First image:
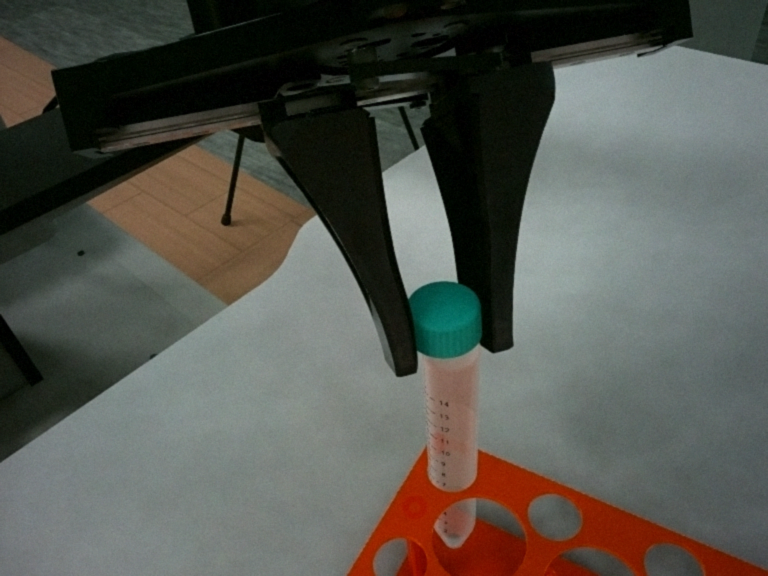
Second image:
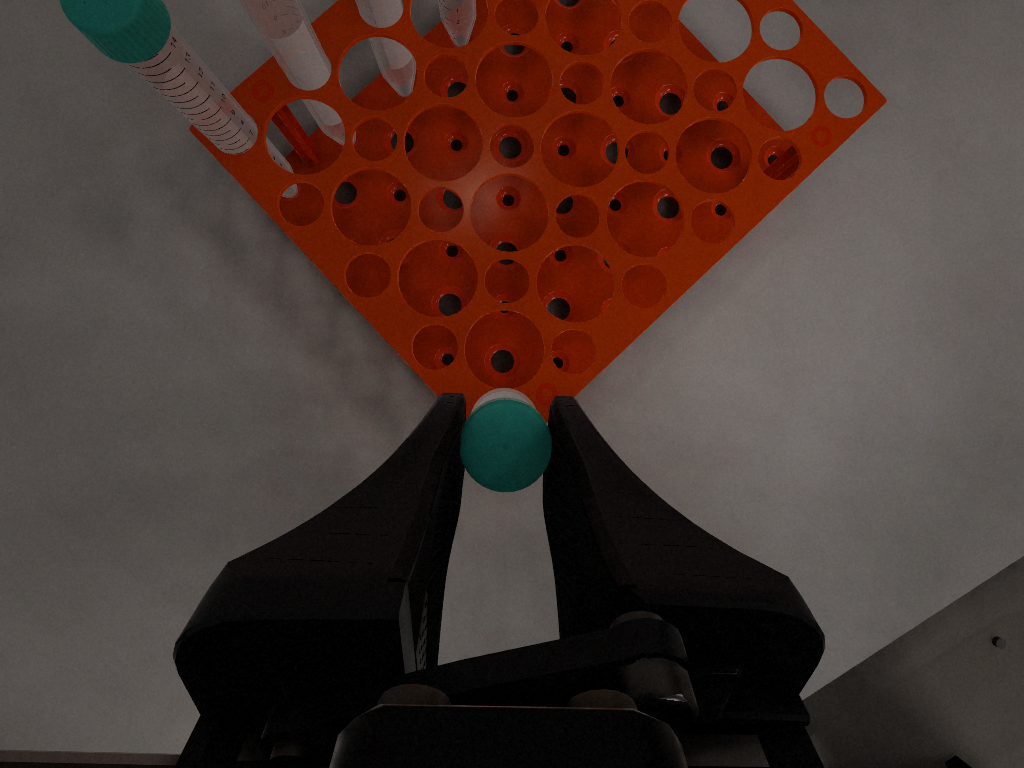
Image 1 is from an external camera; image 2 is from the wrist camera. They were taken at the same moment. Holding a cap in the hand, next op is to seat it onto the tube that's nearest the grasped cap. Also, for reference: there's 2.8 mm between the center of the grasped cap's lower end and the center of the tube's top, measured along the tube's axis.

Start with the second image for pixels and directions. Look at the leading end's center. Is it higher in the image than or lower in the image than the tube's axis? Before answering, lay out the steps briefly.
Leading end at (505, 442), tube at (504, 422)
Gap along the axis ≈ 2.8 mm
Pushed straight on, it lands at (505, 441)
Its miss has a component of 18.9 px toward the bottom of the picture
Scale that way ≈ 4.12 px/mm
Offset = 18.9 / 4.12 = 4.6 mm
Answer: lower
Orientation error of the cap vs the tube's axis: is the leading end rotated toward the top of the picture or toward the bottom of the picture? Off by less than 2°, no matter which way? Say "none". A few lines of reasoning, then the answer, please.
Leading end at (505, 442)
10 mm back along its center line: (505, 446)
If it were straight, that would be at (506, 445)
The difference has a component of 0.5 px toward the bottom of the picture
At about 4.62 px/mm, that's 0.5 / 4.62 = 0.1 mm
Its tail end leans asin(0.1 / 10) = 1° that way, so its leading end points toward the top of the picture
Answer: none
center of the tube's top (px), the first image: (450, 349)
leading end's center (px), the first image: (444, 331)
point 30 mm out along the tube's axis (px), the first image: (448, 267)
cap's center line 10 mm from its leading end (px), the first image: (443, 305)
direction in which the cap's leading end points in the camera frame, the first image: [0.08, 0.75, 0.65]
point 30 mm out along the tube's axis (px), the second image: (507, 428)
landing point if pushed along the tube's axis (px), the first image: (444, 338)
